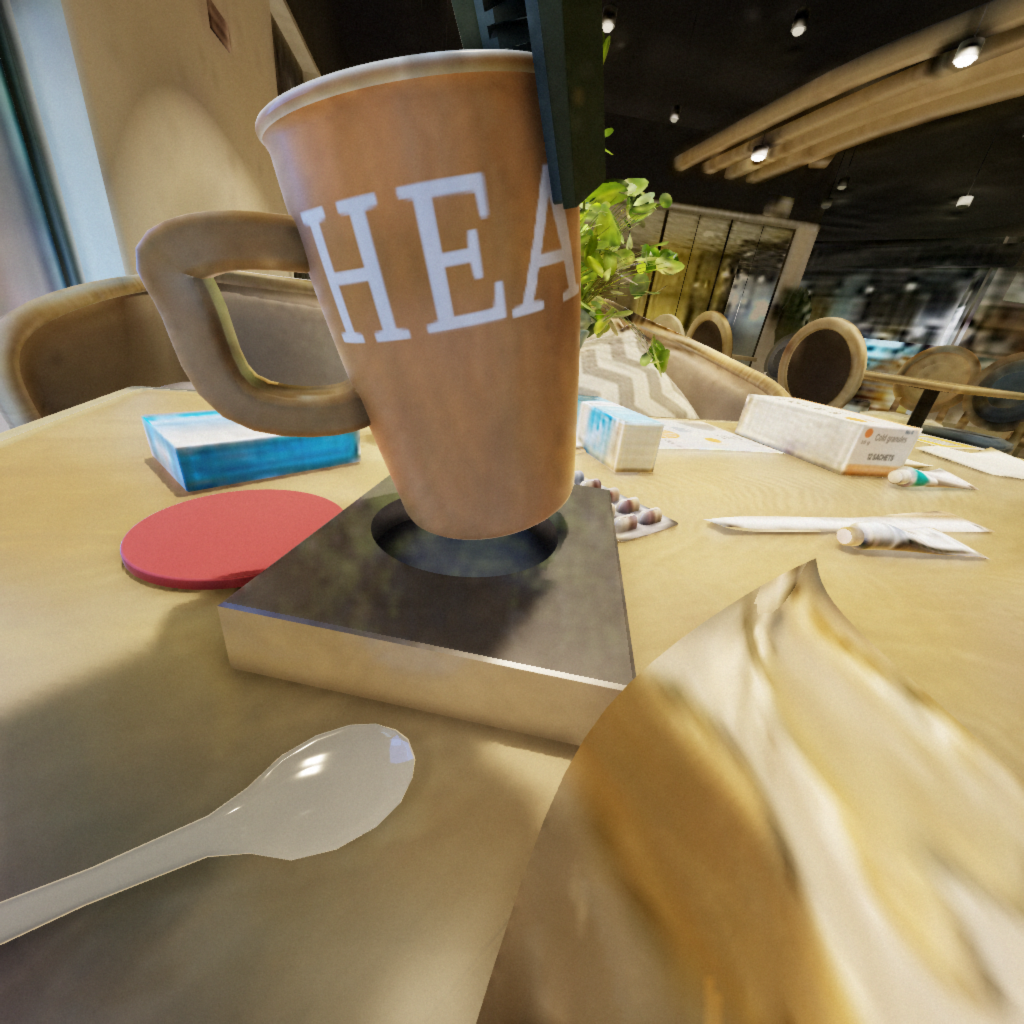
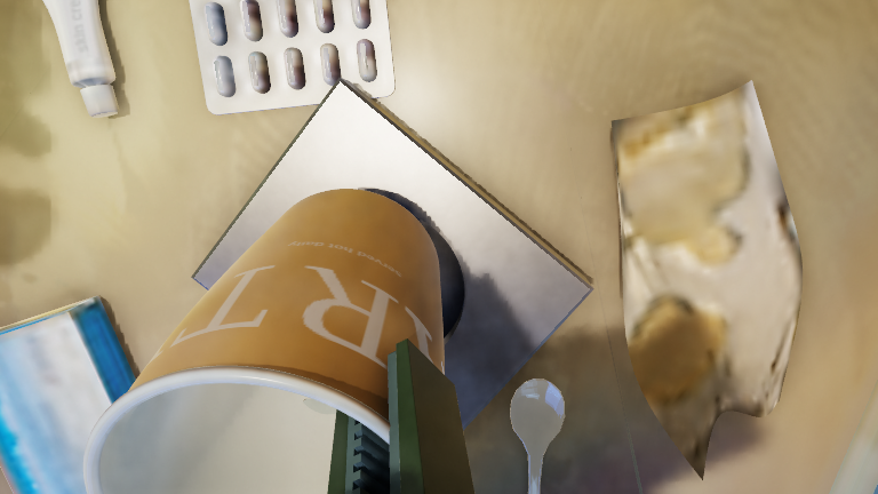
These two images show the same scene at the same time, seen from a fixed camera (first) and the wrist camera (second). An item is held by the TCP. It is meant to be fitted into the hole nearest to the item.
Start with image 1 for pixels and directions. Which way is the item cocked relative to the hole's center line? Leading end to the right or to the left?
Right
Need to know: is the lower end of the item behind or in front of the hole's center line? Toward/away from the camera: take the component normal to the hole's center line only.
Behind
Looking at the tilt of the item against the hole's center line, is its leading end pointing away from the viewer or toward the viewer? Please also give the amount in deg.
Away, 8.4°
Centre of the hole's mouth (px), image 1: [467, 525]
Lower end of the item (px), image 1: [490, 491]
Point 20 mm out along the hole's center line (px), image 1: [470, 481]
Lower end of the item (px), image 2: [354, 265]
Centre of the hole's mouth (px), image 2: [380, 292]
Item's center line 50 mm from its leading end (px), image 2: [330, 331]
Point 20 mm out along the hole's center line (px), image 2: [373, 304]
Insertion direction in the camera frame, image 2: [0.07, -0.19, 0.98]
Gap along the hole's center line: 10.2 mm
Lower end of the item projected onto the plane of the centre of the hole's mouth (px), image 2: [359, 260]
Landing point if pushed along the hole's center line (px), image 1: [488, 511]
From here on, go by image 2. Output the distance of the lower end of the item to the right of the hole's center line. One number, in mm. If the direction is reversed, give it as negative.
-9.7
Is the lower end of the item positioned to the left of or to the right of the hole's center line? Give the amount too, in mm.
Left, 9.7 mm
